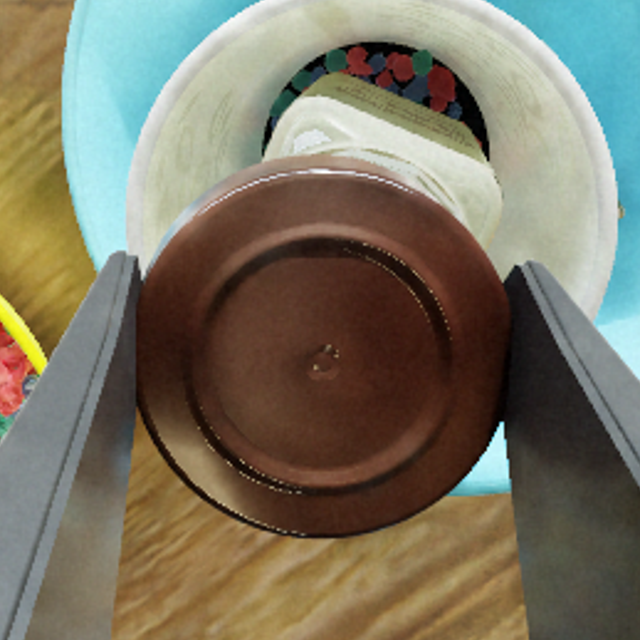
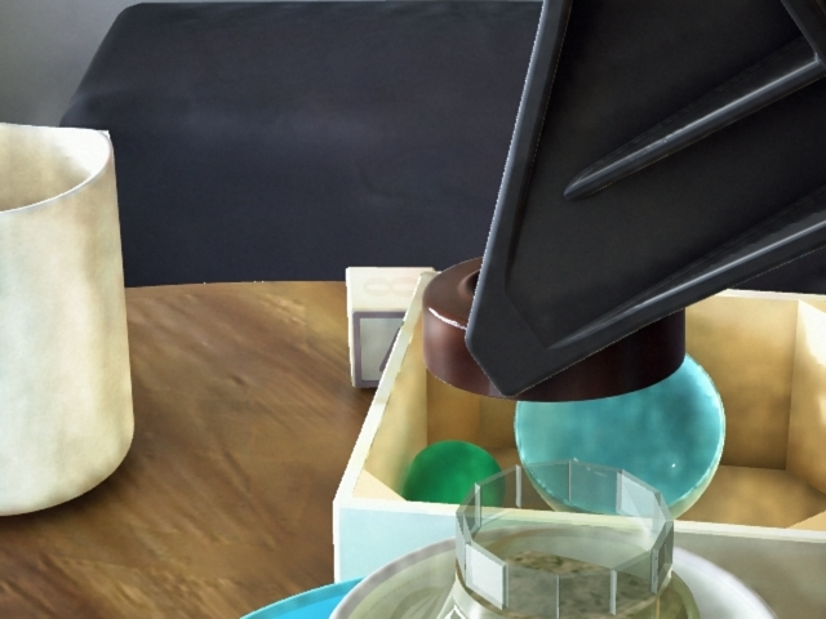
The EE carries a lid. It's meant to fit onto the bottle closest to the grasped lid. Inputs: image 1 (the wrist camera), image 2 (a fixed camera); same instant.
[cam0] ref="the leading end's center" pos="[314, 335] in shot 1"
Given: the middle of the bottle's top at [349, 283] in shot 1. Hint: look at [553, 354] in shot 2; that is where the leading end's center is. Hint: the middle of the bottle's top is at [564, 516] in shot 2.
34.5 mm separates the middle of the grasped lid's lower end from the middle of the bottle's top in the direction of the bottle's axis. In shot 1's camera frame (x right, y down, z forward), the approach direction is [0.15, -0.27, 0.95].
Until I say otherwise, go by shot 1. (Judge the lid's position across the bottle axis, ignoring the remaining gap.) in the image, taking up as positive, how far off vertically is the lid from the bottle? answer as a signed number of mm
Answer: +2 mm
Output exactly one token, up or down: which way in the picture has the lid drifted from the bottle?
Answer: up
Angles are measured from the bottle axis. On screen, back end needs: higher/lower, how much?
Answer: Lower, 2°
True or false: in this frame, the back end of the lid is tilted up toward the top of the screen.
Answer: True
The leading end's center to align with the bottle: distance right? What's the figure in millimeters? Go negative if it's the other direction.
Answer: 3
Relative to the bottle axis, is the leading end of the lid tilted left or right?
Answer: Left
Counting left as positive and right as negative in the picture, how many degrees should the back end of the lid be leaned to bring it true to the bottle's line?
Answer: 8°
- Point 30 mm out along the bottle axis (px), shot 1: [338, 341]
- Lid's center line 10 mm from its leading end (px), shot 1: [320, 358]
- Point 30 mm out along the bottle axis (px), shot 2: [567, 370]
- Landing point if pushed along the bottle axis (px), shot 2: [551, 524]
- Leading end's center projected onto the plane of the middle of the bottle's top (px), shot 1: [331, 268]
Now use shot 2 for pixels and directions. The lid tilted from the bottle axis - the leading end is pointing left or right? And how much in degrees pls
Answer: Right, 1 deg
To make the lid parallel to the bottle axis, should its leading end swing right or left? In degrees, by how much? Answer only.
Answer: Left, 1 deg
